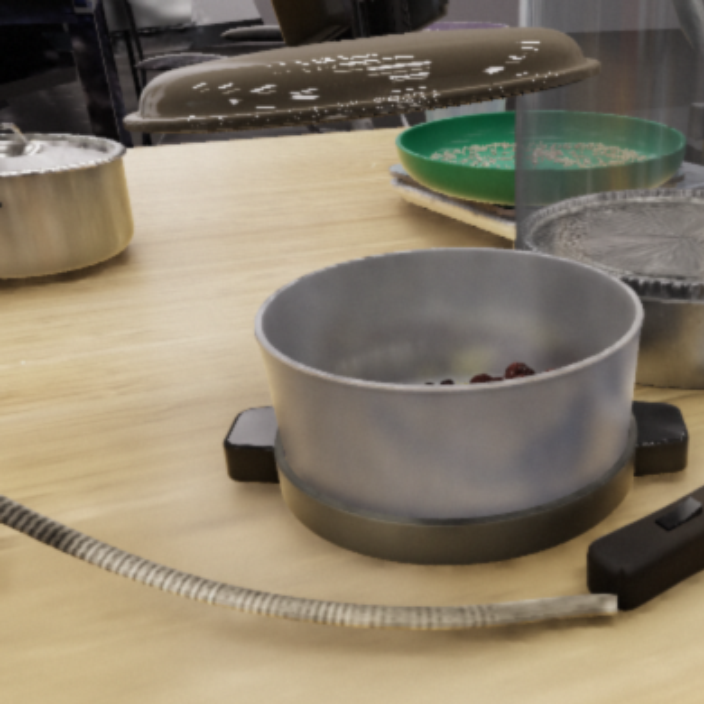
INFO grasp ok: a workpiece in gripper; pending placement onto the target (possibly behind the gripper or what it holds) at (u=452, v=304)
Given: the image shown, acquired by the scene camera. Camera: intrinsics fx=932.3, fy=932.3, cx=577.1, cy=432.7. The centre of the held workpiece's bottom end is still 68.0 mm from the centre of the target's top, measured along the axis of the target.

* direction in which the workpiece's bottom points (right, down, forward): [0.10, 0.90, 0.42]
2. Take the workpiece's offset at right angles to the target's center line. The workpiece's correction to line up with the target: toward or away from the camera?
Away
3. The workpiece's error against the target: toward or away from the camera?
Toward
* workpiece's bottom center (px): (372, 98)
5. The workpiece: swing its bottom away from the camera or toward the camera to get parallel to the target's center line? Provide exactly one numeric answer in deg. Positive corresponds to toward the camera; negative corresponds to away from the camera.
-5
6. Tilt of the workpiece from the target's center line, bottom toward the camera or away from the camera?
toward
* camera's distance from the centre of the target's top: 30.8 cm
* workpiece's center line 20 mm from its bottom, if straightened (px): (364, 15)
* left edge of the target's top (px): (252, 315)
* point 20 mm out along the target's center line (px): (448, 244)
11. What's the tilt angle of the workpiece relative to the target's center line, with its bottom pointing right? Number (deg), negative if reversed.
5
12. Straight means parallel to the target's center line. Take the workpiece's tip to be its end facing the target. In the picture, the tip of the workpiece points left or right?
right
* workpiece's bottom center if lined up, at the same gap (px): (438, 83)
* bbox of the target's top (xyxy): [255, 246, 643, 388]
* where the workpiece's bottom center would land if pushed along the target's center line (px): (394, 337)
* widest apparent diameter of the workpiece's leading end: 477 px
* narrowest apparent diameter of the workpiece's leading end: 34 px
